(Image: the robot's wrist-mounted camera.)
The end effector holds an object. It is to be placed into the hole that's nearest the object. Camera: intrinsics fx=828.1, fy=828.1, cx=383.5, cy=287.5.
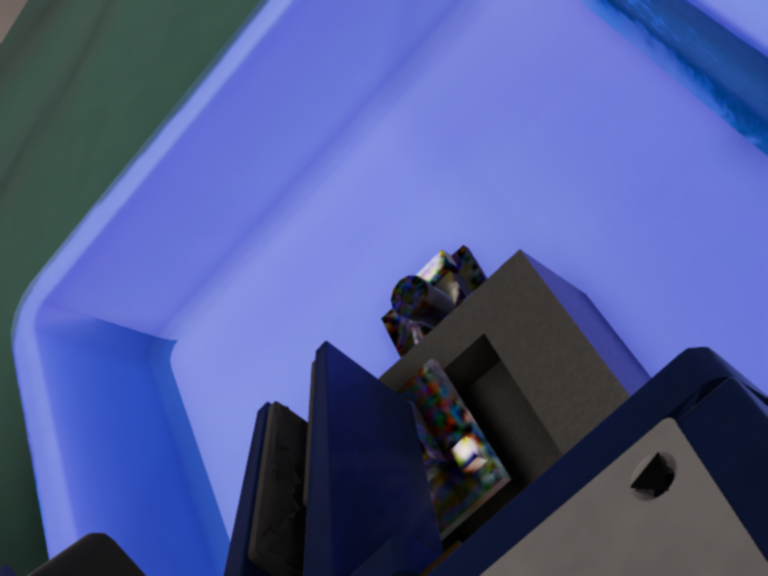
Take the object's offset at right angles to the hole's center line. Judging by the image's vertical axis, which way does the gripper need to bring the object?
Up

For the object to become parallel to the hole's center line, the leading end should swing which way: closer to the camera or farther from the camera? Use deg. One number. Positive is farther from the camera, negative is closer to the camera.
+2

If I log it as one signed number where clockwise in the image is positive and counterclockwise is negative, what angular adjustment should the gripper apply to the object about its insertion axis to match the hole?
2°

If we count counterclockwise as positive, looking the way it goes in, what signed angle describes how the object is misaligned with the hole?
2°

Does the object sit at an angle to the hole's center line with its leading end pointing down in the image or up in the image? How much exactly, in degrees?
Down, 1°

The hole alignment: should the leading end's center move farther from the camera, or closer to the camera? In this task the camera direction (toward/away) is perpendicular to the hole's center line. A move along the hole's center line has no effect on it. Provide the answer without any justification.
Closer

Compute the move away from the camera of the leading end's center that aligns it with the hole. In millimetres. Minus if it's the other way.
-10

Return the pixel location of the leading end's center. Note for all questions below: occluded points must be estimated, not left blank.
(419, 466)

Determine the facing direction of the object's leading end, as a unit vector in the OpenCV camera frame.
[0.63, 0.33, 0.70]

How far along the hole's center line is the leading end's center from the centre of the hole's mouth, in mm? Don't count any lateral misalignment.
1 mm

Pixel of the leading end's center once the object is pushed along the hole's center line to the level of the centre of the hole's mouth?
(422, 466)
